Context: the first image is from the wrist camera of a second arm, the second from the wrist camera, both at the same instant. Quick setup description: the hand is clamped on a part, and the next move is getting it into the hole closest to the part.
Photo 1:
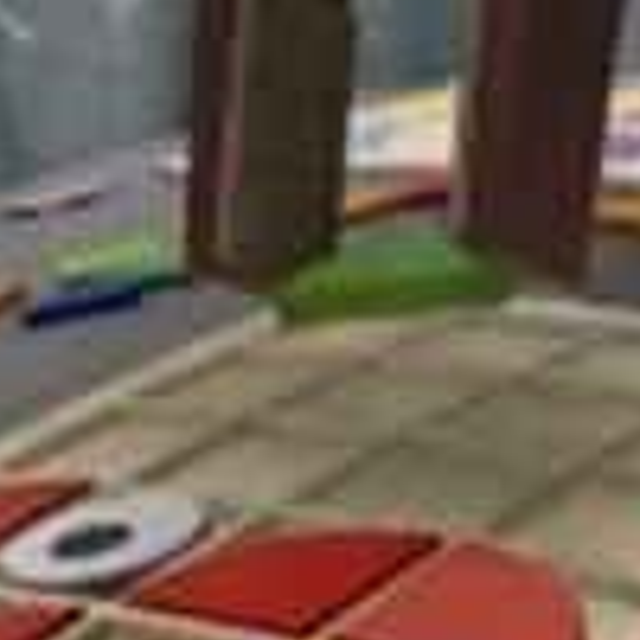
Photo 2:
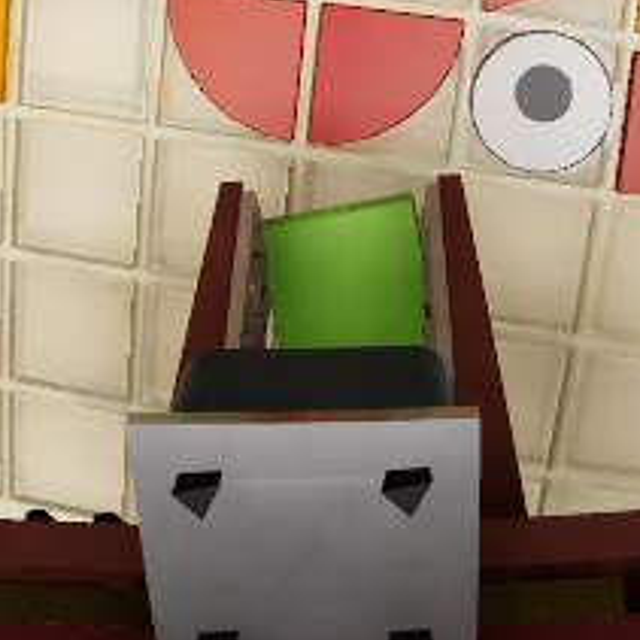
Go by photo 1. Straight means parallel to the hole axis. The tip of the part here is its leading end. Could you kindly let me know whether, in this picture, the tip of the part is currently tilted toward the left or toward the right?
The tip is tilted toward the right.
